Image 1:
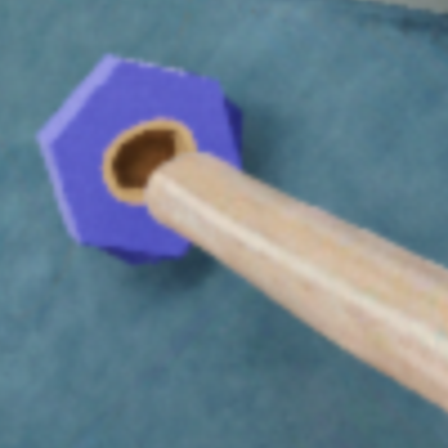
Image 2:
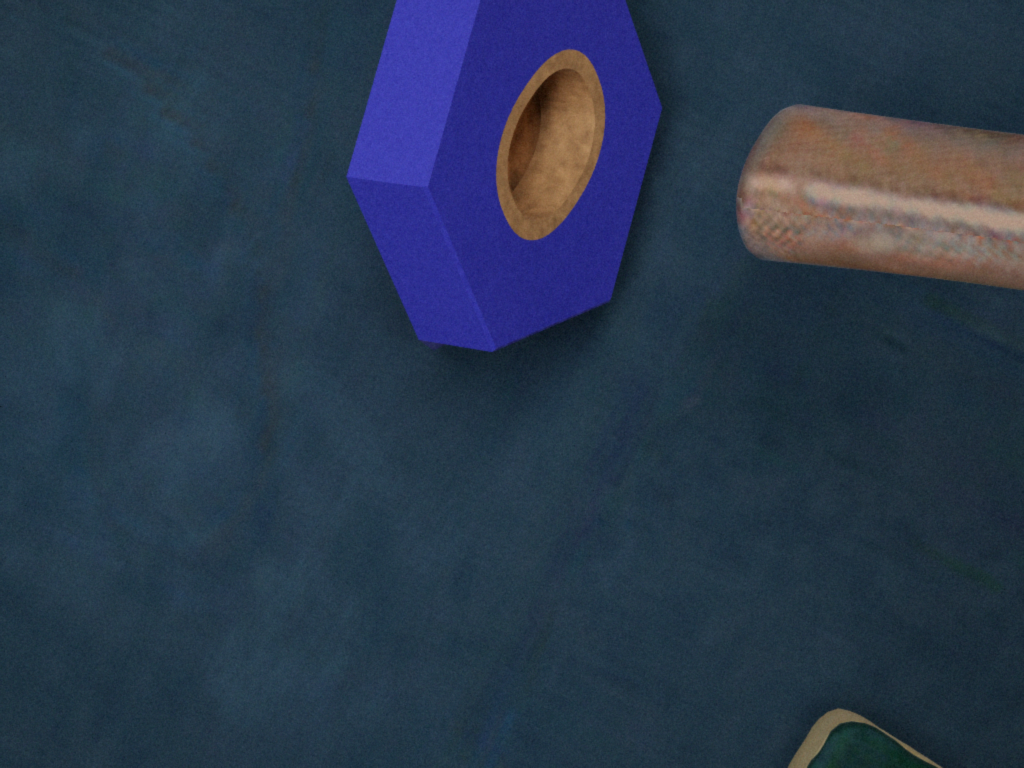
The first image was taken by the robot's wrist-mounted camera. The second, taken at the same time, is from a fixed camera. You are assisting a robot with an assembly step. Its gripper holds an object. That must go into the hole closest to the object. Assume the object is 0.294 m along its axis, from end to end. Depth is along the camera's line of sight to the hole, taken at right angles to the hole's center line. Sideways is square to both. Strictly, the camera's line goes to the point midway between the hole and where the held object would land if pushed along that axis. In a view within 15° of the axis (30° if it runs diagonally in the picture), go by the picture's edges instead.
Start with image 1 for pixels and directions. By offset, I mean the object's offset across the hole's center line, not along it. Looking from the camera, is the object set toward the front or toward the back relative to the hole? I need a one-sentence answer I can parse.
It is set toward the front.
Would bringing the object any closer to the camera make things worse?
Yes
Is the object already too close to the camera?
Yes
